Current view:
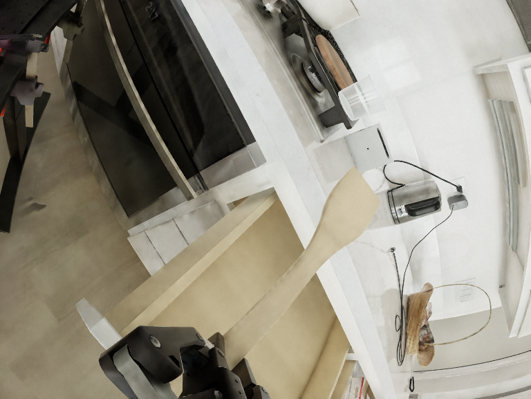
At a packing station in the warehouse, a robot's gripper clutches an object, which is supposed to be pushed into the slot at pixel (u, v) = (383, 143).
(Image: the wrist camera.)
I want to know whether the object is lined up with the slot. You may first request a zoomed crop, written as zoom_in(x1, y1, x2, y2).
zoom_in(190, 70, 440, 320)
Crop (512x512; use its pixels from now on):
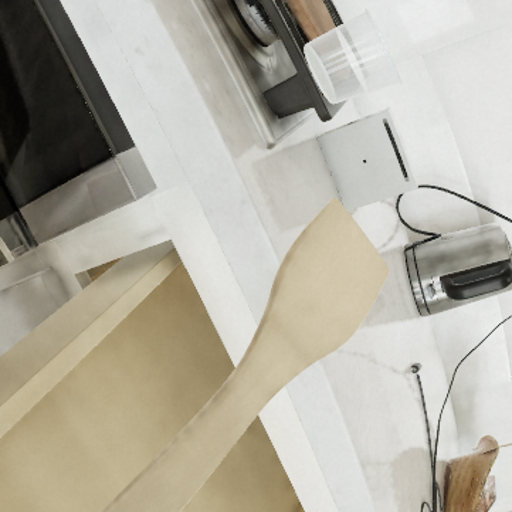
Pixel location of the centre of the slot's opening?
(396, 150)
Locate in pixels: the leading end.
(363, 233)
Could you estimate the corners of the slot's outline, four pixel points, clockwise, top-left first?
(383, 123), (387, 122), (408, 176), (404, 178)
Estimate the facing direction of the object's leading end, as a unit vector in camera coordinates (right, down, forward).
[0.65, -0.56, 0.51]
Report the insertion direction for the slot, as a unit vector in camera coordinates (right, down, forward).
[0.50, -0.37, 0.78]
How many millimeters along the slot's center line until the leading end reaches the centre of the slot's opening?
Can't tell exactly when looking along the axis: roughly 219 to 274 mm. A side view would settle it.
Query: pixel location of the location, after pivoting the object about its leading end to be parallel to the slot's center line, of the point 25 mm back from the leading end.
(358, 247)
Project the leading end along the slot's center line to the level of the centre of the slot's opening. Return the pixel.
(388, 165)
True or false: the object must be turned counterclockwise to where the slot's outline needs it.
False
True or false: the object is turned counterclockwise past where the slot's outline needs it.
True
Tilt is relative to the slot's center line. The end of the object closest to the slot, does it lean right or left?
It leans right.
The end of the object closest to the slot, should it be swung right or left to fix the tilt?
It should be swung left.
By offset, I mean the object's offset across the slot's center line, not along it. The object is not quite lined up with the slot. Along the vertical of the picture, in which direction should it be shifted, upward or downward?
Upward
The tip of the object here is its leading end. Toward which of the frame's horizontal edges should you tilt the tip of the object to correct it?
Toward the bottom edge
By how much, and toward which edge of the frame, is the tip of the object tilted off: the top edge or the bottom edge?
17° toward the top edge
